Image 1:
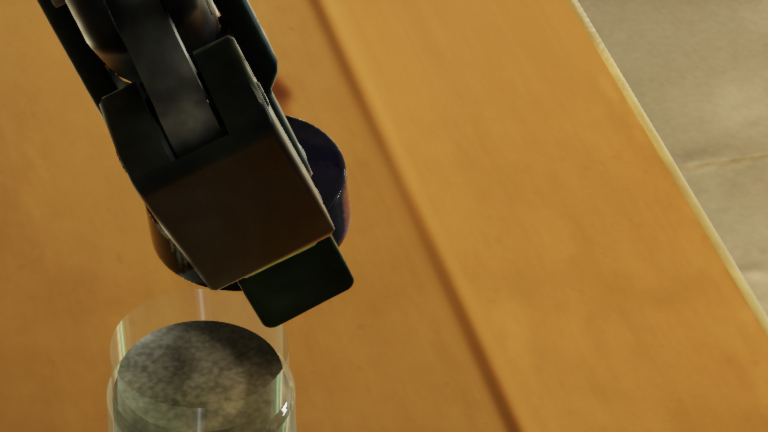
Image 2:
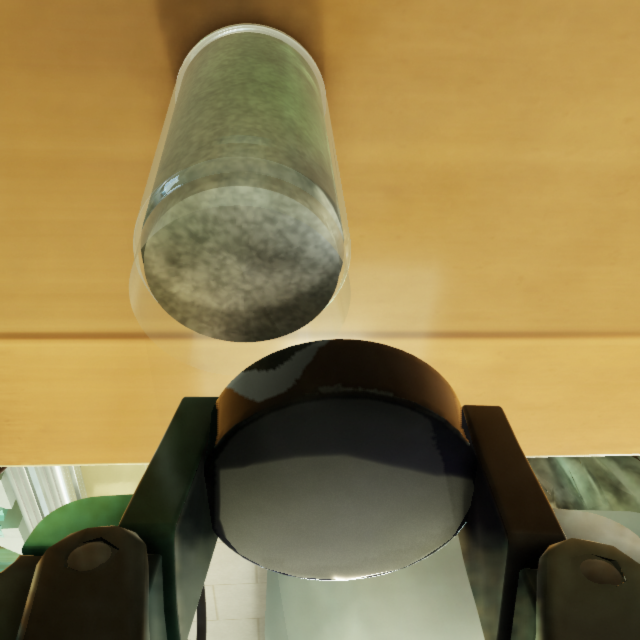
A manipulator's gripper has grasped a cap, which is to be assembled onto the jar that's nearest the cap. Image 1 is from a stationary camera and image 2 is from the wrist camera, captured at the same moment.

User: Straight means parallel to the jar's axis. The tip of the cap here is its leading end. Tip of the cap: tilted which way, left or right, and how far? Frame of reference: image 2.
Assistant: 2° to the right
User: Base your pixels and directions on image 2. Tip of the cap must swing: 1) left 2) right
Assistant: 1
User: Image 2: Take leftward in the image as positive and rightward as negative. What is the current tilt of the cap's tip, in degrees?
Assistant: -2°
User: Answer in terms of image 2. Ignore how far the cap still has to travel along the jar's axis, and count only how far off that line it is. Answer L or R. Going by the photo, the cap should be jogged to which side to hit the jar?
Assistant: L
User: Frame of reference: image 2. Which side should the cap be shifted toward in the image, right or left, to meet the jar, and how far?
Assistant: Left, 15.9 mm
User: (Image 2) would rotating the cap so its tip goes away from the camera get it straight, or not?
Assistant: no
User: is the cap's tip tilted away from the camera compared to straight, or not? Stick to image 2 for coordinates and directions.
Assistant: yes
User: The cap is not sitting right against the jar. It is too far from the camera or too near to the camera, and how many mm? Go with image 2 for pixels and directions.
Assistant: Too far from the camera, by 16.4 mm.
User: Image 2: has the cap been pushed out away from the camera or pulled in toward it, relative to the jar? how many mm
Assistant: pushed out away from the camera, 16.4 mm
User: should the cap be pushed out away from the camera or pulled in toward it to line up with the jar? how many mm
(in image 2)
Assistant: pulled in toward the camera, 16.4 mm
